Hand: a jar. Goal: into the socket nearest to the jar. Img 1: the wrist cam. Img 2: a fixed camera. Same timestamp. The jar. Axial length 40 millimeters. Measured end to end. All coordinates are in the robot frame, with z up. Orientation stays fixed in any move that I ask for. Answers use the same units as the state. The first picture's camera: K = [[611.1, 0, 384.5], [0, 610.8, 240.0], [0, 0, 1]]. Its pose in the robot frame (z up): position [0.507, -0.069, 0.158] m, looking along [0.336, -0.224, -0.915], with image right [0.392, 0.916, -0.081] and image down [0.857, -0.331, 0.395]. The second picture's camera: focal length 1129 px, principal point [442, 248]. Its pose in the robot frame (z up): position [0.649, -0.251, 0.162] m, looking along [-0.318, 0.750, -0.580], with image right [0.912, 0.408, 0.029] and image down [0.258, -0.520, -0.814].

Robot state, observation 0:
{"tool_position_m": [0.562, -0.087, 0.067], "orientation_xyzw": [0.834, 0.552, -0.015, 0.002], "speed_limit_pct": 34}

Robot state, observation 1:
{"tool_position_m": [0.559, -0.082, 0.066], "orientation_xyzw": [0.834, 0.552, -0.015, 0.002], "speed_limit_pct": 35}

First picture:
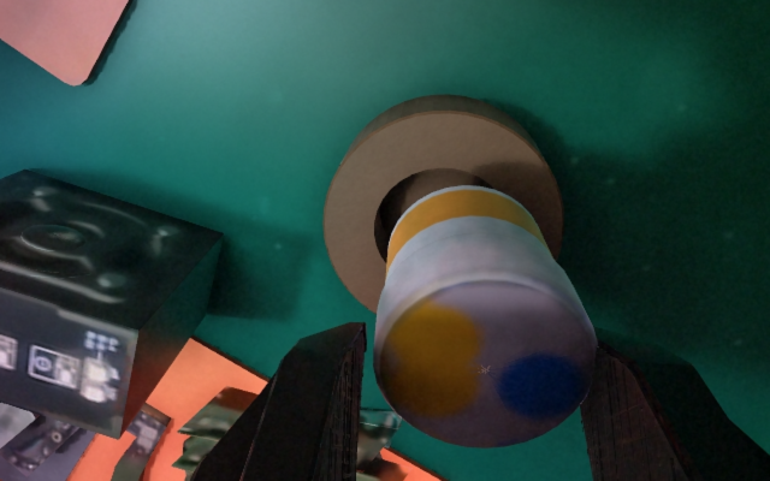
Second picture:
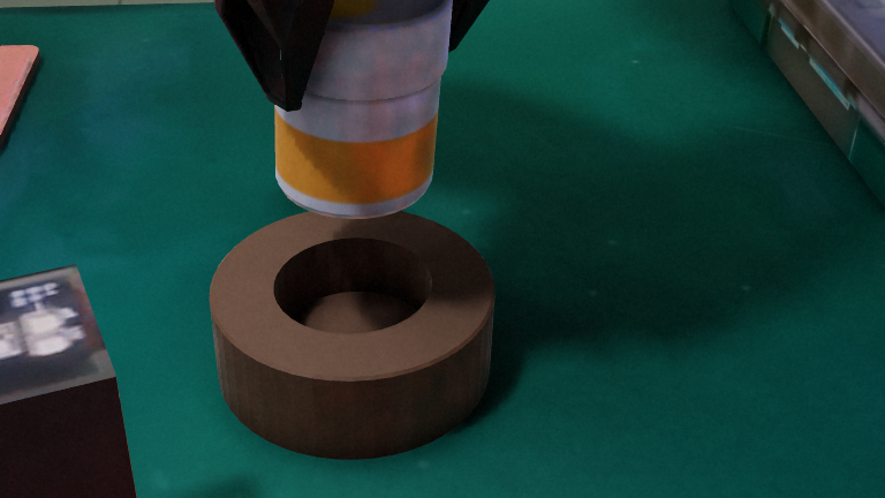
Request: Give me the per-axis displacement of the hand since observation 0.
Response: [-0.003, 0.005, -0.001]
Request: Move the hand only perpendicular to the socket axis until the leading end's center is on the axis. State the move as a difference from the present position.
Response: [0.002, -0.006, 0.000]
